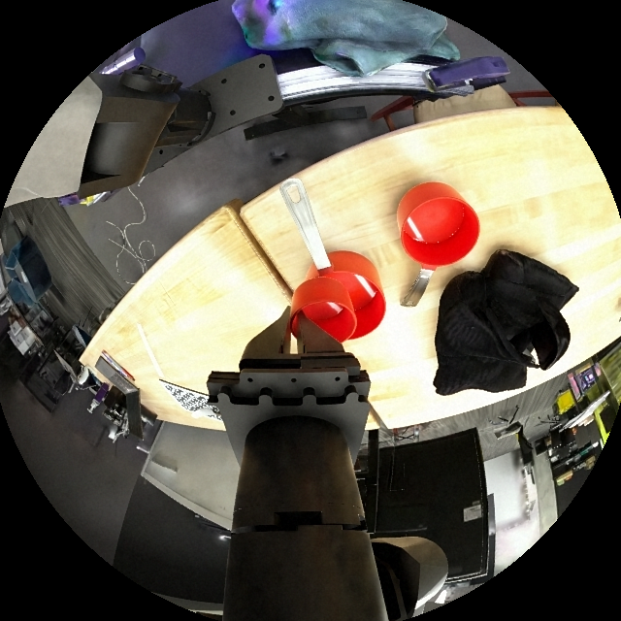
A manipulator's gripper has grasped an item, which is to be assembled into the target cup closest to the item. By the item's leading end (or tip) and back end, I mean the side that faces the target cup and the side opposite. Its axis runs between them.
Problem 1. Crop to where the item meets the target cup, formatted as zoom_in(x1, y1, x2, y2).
zoom_in(240, 220, 460, 440)
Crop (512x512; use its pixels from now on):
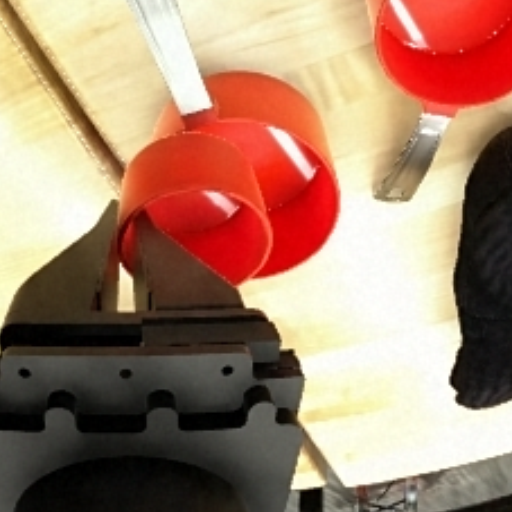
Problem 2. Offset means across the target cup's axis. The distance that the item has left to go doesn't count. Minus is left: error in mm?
-20.7 mm
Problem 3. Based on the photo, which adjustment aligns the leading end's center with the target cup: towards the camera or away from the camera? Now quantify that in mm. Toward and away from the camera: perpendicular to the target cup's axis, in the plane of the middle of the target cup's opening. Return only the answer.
17.6 mm away
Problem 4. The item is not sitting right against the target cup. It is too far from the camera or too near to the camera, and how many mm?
Too near to the camera, by 17.6 mm.
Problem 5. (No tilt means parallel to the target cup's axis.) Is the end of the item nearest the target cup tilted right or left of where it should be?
left
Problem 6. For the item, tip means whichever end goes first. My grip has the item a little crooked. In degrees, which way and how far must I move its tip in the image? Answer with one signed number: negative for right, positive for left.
-10°
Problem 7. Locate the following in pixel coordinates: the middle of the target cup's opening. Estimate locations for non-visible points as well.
(237, 209)
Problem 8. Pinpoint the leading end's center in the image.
(188, 184)
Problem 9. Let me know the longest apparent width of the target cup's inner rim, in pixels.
197
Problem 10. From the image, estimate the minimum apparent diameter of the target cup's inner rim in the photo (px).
154
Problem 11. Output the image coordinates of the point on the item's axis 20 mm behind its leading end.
(191, 219)
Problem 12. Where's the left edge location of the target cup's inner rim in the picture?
(138, 199)
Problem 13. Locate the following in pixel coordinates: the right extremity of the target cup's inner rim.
(334, 219)
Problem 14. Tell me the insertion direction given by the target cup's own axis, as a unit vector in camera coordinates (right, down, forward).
[0.14, -0.64, 0.76]
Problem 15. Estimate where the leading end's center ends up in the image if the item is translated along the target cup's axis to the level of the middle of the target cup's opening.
(190, 170)
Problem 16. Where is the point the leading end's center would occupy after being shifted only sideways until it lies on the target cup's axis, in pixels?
(236, 224)
